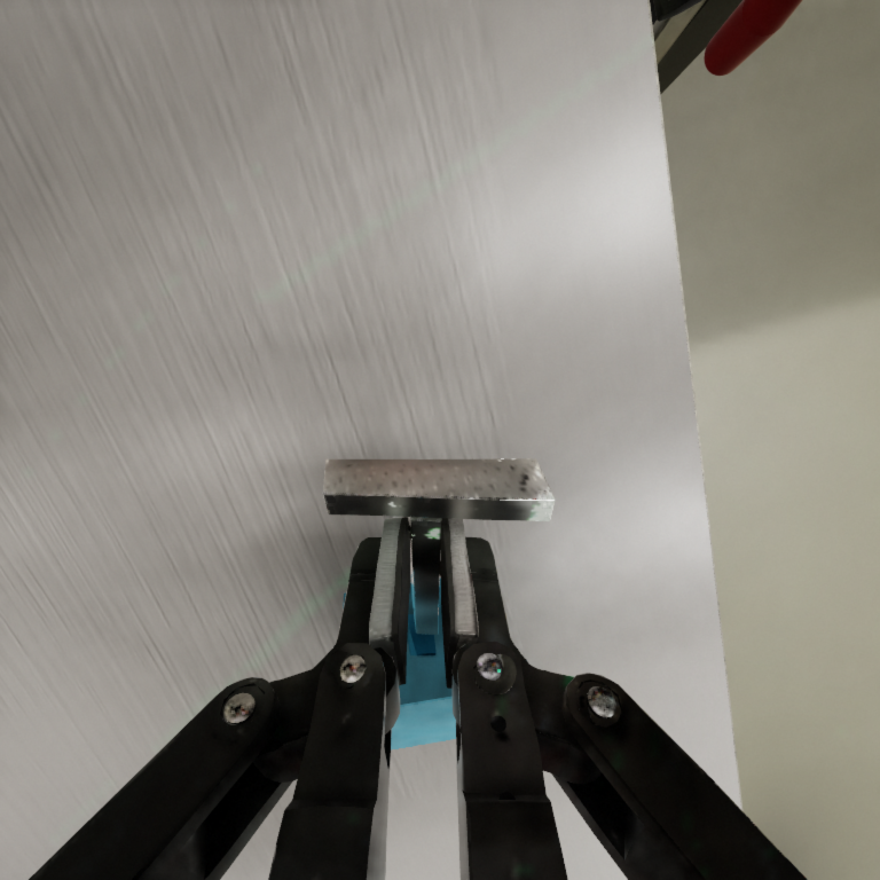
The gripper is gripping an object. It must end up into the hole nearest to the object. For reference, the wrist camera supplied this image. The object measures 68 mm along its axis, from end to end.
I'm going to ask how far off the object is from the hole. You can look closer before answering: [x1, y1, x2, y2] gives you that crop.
[310, 490, 510, 690]
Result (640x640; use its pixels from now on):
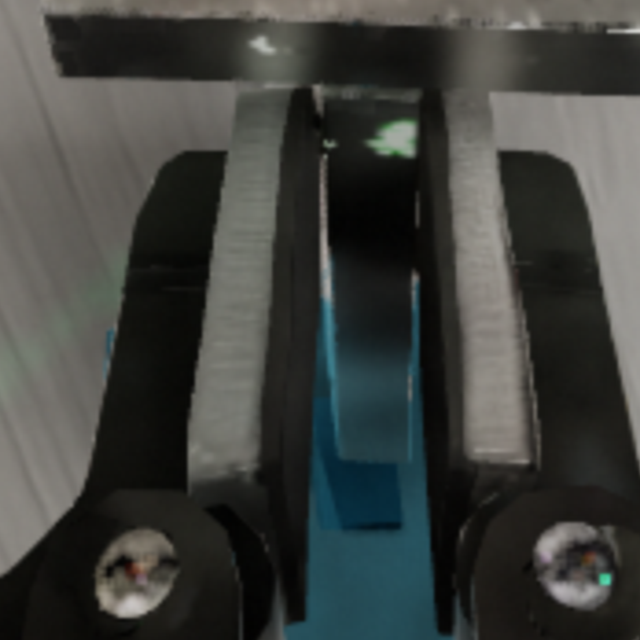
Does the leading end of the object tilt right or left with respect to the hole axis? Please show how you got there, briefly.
Leading end at (367, 405)
50 mm back along its center line: (361, 104)
If it were straight, that would be at (306, 129)
The difference has a component of 59.4 px right
At about 11.7 px/mm, that's 59.4 / 11.7 = 5.1 mm
Its rear end leans asin(5.1 / 50) = 6° that way, so its leading end points left
Answer: Left
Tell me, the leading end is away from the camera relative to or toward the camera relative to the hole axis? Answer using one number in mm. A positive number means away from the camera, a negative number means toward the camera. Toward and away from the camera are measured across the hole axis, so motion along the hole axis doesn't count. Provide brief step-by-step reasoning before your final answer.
Leading end at (367, 405), hole at (352, 462)
Gap along the axis ≈ 7.1 mm
Pushed straight in, it lands at (374, 434)
Its miss has a component of 19.8 px away from the camera
Scale that way ≈ 8.76 px/mm
Offset = 19.8 / 8.76 = 2.3 mm
Answer: 2.3
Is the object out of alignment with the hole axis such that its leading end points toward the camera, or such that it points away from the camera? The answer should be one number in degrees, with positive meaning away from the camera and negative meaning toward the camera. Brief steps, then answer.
If it were straight, the object would be seen about 27° from end-on
It's seen about 29° from end-on
Its rear end leans 29 - 27 = 2° away from the camera, so its leading end points toward the camera
Answer: -2
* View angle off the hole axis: 25°
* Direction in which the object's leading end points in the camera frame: [-0.01, 0.78, 0.62]
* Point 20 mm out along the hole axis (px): (330, 375)
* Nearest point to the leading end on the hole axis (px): (345, 432)
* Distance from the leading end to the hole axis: 3.8 mm
